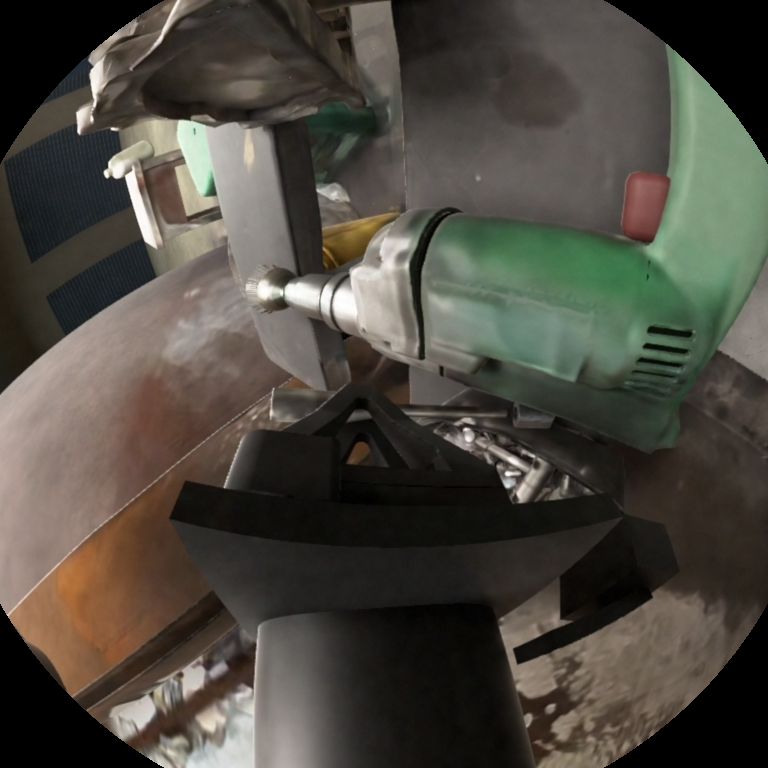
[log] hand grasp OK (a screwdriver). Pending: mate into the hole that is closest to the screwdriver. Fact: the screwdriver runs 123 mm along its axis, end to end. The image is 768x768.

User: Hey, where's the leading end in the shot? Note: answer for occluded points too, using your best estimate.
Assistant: (508, 412)
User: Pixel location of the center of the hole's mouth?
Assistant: (515, 413)
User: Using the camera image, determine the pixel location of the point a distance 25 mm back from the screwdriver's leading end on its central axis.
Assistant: (471, 411)
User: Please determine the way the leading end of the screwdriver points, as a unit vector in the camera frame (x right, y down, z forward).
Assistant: [0.96, 0.06, 0.26]
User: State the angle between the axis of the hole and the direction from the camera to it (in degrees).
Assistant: 76
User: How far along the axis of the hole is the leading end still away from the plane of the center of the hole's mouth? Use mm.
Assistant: 4.0 mm
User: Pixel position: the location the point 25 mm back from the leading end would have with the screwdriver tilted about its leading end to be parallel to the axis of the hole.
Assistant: (465, 410)
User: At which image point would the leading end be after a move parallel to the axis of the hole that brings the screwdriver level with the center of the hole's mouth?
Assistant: (515, 412)
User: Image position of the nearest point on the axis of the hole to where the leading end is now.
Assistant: (508, 413)
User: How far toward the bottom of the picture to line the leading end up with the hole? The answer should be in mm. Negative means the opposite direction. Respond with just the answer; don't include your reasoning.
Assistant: +0.4
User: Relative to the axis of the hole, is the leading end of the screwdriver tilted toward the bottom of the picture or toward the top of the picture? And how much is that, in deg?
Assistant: 1 degree up
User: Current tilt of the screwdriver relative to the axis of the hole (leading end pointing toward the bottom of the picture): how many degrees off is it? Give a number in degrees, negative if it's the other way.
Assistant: -1
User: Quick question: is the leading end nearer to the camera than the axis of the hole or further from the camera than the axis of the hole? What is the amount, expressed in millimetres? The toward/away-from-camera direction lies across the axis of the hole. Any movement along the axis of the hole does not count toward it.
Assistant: Can't tell exactly from this view: probably between 7.0 mm nearer and 3.0 mm further. A closer look or another angle would help.
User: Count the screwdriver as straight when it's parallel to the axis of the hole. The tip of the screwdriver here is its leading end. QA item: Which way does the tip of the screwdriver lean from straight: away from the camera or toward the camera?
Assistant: The tip leans 26° away from the camera.
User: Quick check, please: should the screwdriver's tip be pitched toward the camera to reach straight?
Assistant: Yes
